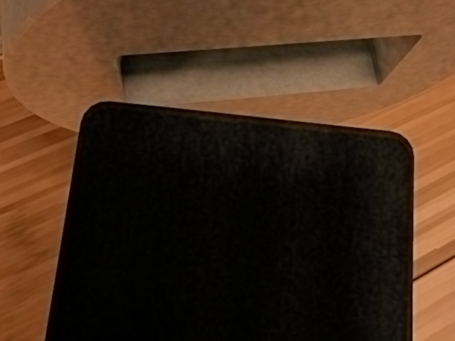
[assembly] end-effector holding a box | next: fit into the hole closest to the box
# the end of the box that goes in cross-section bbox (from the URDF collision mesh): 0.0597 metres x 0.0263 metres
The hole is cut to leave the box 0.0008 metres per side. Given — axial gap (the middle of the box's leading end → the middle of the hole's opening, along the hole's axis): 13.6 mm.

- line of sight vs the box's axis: 75°
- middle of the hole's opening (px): [267, 73]
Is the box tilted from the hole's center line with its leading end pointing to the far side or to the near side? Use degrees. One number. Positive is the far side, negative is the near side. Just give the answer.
-1
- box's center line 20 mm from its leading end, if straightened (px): [263, 230]
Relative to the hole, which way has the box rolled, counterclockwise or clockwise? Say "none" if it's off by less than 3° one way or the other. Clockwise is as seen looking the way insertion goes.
counterclockwise
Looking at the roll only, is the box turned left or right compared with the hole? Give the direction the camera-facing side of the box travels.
left
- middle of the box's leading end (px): [248, 130]
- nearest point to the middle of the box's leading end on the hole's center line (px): [278, 133]
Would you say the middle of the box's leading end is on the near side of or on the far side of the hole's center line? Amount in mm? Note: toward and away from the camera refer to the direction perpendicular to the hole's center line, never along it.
5.5 mm to the near side
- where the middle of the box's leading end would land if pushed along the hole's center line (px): [238, 67]
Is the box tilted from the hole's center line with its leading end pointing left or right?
right
